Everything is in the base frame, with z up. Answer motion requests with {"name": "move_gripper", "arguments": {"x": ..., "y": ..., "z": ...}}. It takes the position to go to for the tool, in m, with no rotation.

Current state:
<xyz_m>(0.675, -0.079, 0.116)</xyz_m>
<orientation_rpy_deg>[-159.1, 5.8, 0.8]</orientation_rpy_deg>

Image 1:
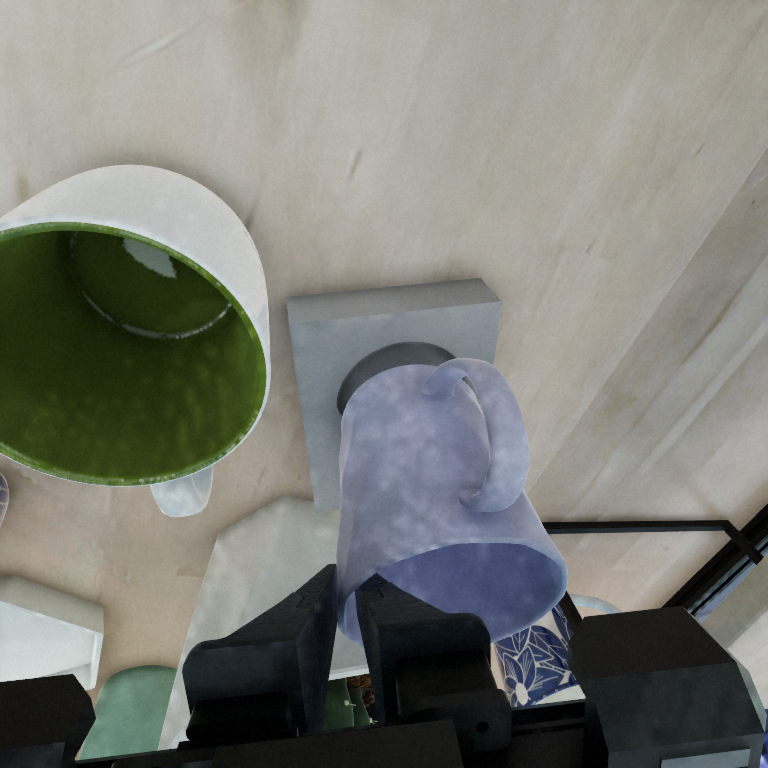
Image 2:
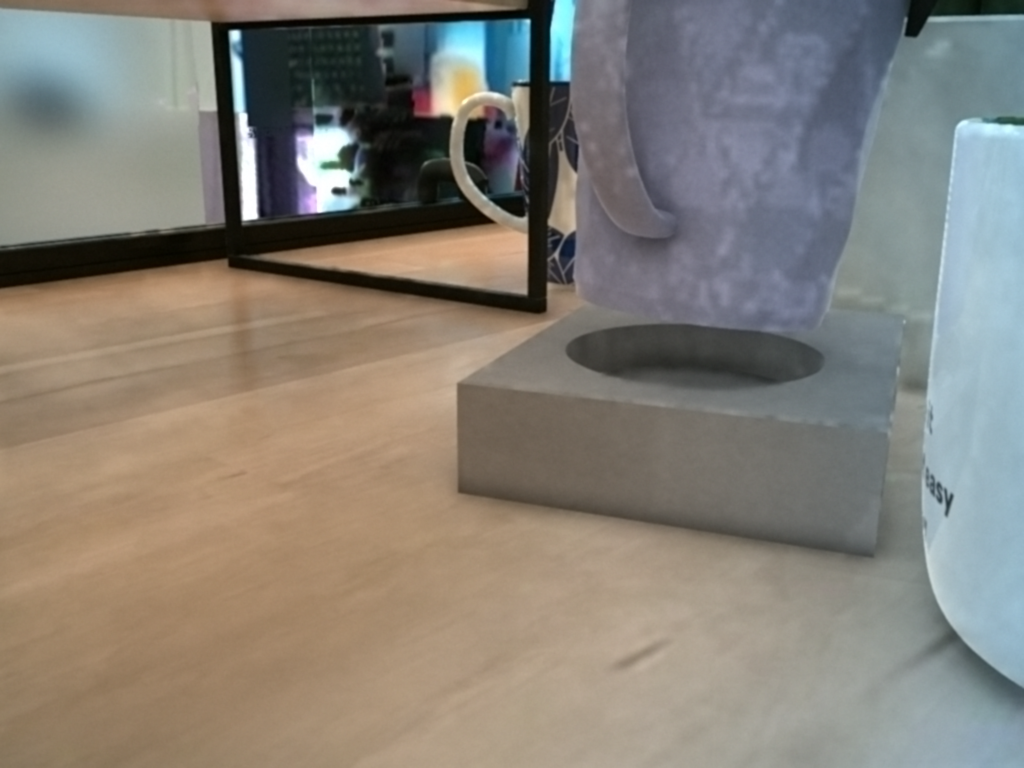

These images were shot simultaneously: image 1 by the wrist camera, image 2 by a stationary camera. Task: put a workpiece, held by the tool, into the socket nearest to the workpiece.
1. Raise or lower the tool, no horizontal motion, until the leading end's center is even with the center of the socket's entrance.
{"name": "move_gripper", "arguments": {"x": 0.675, "y": -0.079, "z": 0.103}}
